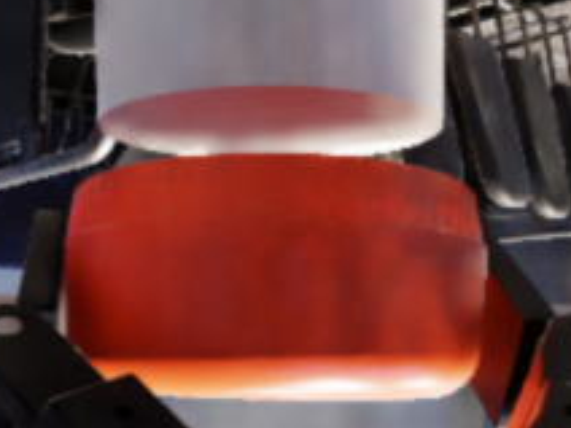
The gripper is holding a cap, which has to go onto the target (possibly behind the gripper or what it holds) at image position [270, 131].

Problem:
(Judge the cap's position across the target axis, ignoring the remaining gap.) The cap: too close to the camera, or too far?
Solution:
Too close
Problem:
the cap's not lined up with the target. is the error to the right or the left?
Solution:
to the right
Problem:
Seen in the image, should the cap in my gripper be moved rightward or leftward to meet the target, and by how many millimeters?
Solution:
Leftward, 1 mm
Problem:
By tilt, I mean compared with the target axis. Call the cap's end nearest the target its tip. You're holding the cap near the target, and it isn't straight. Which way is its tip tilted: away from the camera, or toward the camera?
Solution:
away
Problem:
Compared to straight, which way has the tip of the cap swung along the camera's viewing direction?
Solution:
Away from the camera
